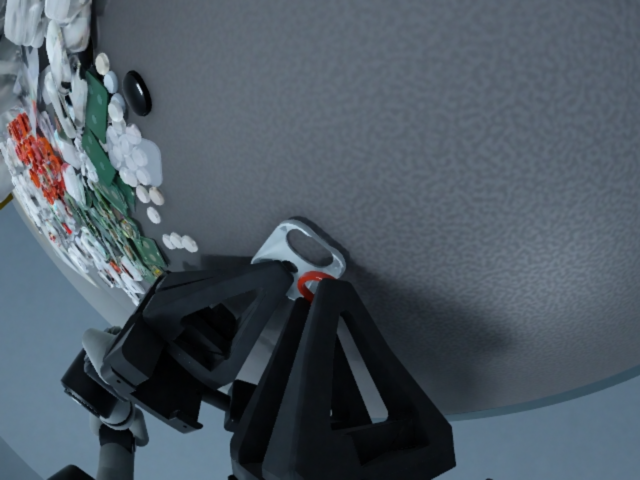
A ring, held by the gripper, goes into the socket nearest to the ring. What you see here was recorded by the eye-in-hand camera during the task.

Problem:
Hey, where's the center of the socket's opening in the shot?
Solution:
[292, 267]
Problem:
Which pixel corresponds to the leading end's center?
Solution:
[328, 290]
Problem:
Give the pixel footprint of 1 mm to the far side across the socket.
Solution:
1.2
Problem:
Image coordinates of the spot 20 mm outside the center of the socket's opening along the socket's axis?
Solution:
[273, 298]
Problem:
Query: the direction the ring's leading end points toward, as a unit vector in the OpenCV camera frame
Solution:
[0.32, -0.66, 0.68]
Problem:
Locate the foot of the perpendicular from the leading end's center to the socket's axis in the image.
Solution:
[286, 276]
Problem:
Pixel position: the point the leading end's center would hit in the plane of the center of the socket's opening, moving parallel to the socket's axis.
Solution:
[333, 280]
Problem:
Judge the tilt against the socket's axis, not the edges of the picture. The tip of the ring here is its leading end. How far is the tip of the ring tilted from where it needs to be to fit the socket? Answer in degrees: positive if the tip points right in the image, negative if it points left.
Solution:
-3.8°
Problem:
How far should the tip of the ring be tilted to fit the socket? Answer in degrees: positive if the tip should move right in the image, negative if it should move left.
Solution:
+3.8°
